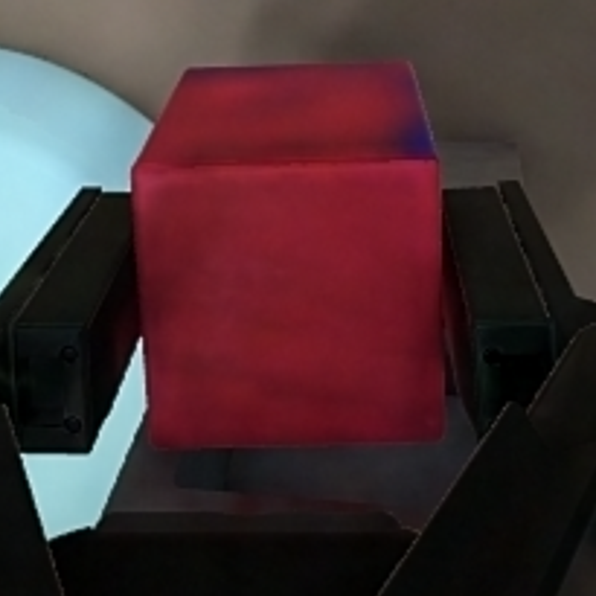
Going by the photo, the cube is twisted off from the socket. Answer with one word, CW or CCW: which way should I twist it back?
CW

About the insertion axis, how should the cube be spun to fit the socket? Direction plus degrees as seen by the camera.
CW 7°

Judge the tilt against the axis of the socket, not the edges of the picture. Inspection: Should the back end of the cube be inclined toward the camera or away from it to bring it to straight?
The back end should be inclined 5° toward the camera.

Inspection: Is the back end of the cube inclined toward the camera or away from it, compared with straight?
The back end is inclined 5° away from the camera.

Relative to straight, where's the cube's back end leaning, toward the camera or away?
It's leaning away from the camera.

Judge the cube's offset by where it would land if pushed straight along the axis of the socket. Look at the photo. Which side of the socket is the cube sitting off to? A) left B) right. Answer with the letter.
A
